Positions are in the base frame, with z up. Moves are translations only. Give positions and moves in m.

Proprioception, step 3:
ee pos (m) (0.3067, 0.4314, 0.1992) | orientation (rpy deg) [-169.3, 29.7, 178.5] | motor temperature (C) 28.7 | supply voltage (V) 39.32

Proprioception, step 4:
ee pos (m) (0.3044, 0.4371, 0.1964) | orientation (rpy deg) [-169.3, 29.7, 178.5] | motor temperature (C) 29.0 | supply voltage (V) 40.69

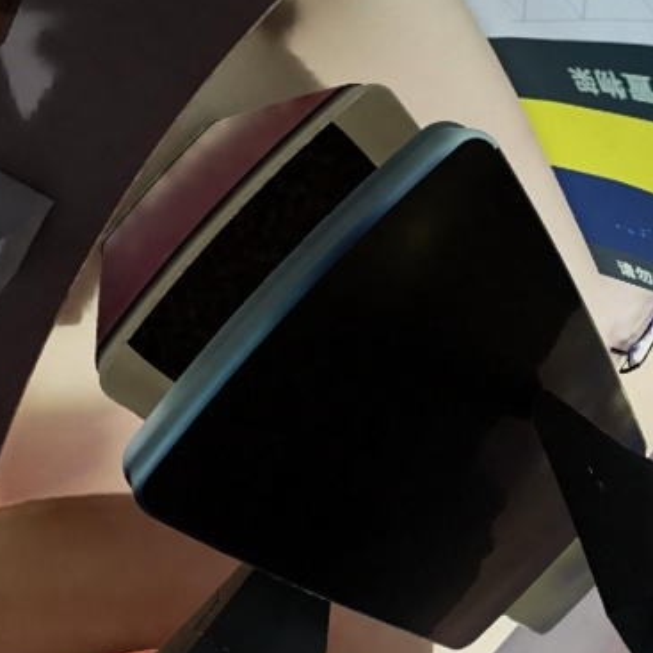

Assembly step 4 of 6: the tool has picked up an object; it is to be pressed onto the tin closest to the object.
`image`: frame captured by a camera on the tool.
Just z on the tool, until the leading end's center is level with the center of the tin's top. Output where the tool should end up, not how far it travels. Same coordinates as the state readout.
(0.3044, 0.4371, 0.1767)

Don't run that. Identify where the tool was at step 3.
(0.3067, 0.4314, 0.1992)
